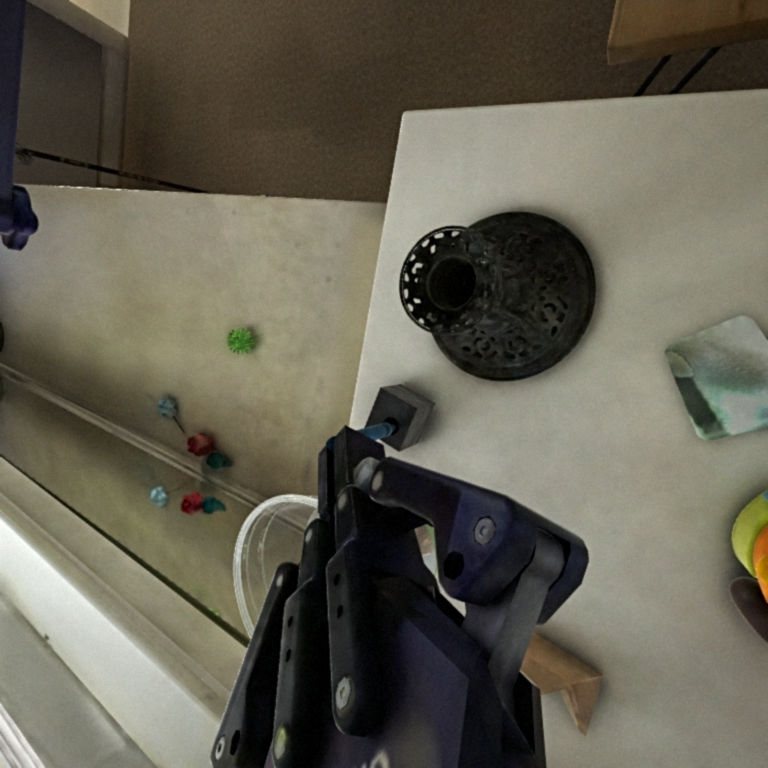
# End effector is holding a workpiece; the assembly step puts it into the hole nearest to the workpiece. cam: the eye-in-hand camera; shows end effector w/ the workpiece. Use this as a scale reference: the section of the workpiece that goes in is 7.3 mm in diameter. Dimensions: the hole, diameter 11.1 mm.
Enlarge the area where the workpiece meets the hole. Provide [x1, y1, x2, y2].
[330, 380, 430, 480]
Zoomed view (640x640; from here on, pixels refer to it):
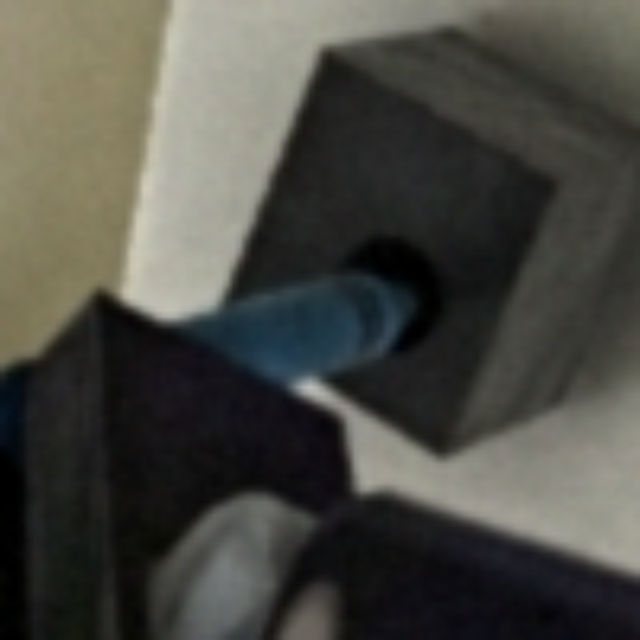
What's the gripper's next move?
Tilt the workpiece's back end 11° further from the camera, pivoting on its leading end. Move the workpiece 1.5 mm further from the camera. Then push it straight in.
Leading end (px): (401, 302)
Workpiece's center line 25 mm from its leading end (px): (310, 331)
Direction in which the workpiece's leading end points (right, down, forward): [0.33, 0.00, 0.94]
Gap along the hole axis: 0.5 mm
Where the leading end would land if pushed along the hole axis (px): (403, 301)
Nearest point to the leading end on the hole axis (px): (385, 295)
